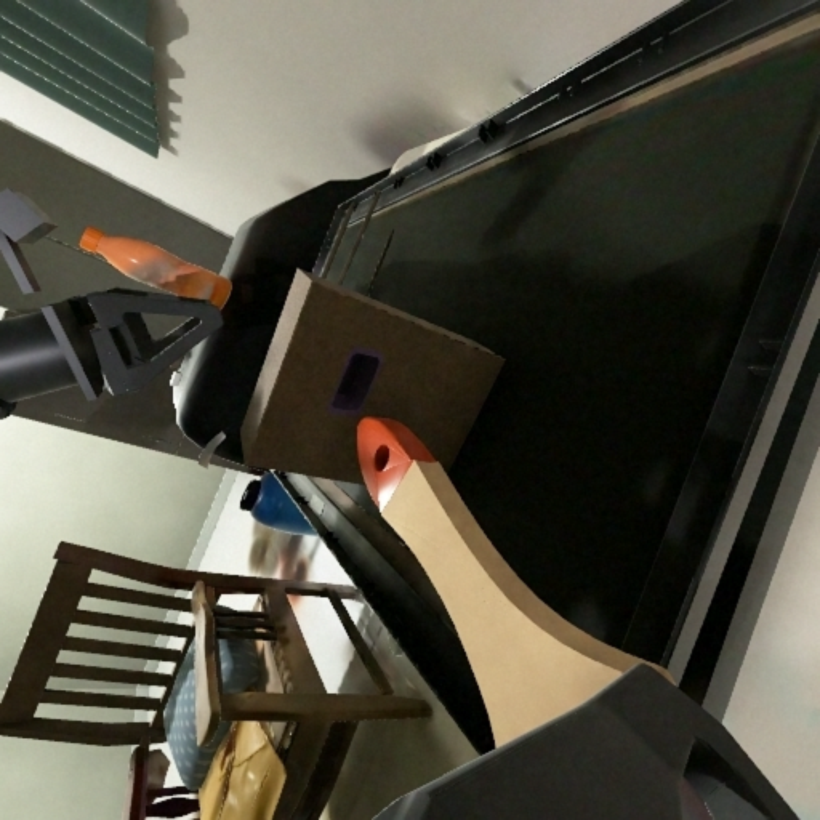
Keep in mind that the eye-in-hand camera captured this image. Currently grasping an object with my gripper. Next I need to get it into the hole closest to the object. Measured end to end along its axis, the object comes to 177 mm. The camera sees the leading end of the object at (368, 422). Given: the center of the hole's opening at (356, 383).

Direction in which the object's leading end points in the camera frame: [-0.42, -0.54, 0.73]
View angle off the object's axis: 41°
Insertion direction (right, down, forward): [-0.38, -0.42, 0.82]
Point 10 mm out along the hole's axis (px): (363, 393)
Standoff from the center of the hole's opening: 19.1 mm
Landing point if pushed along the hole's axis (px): (353, 401)
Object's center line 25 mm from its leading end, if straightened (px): (392, 458)

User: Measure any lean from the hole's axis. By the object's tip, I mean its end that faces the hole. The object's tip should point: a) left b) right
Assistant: b

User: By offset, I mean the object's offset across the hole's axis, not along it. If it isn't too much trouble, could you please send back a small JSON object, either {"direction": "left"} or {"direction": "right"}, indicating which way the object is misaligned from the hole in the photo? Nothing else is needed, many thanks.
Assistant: {"direction": "left"}

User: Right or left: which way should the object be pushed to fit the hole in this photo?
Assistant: It should be pushed to the right.

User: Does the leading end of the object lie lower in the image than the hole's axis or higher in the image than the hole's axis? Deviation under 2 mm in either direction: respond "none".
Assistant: Lower

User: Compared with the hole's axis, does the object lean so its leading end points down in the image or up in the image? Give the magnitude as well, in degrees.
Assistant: 9° up
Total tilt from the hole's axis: 9°
